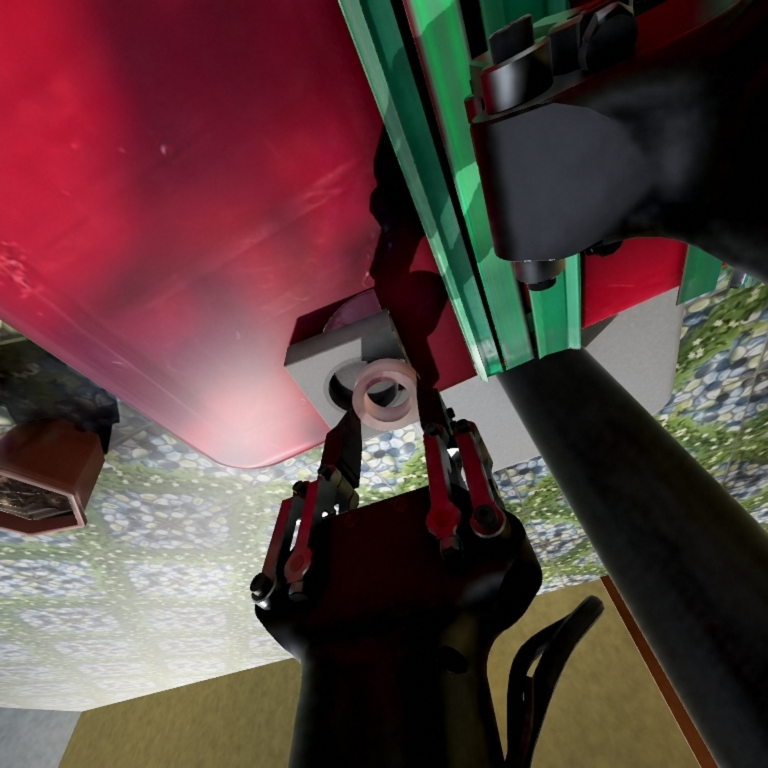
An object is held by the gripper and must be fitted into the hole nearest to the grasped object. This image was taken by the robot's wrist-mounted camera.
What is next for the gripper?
Swing the object's tail end 7° right and 12° away from the camera, pivoting on its leading end. Shift the object 15.7 mm left and 3.7 mm away from the camera. Then push it straight in.

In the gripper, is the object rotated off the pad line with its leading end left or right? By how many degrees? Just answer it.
0°
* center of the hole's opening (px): (363, 388)
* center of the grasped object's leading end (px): (388, 388)
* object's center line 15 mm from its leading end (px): (387, 400)
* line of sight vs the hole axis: 41°
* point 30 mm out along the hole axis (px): (366, 422)
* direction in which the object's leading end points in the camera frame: [0.03, -0.48, 0.88]
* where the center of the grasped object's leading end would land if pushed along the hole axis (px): (387, 381)
